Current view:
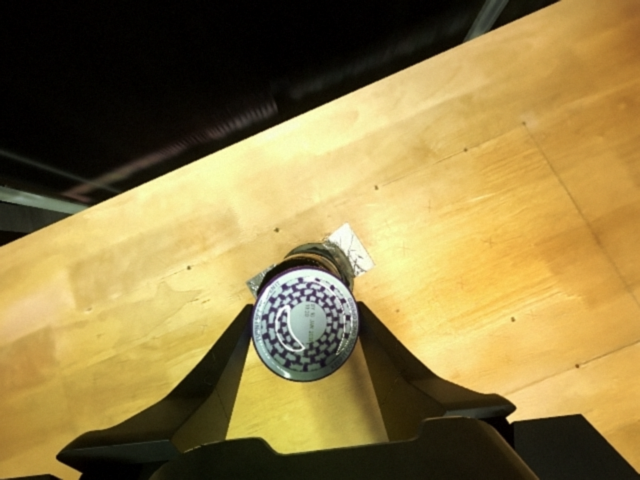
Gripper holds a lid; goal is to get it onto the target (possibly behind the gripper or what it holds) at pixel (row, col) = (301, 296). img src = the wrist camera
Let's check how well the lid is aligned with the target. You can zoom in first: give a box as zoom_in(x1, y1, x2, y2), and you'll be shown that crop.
zoom_in(200, 230, 410, 440)
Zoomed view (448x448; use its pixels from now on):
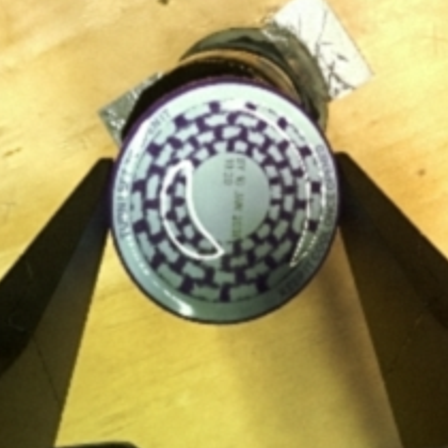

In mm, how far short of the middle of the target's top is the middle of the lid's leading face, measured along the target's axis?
Can't tell exactly when looking along the axis: roughly 9 to 25 mm. A side view would help.
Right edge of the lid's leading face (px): (337, 188)
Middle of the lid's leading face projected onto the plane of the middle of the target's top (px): (233, 177)

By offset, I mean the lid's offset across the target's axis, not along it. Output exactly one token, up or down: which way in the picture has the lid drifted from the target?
down

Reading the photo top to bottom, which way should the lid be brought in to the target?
Toward the top
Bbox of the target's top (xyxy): [120, 62, 295, 243]

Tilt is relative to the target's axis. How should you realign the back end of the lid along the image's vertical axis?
Tilt it down

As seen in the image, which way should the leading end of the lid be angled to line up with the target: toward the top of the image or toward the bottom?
top
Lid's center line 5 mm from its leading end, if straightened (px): (224, 196)
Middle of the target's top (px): (206, 151)
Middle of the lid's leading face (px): (227, 191)
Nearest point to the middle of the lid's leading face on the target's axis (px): (197, 162)
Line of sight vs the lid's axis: 12°
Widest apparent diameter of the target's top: 185 px
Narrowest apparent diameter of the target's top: 175 px

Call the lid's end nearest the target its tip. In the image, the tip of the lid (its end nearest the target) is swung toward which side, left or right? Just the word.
left

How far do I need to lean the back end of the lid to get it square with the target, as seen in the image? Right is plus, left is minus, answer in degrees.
-11°
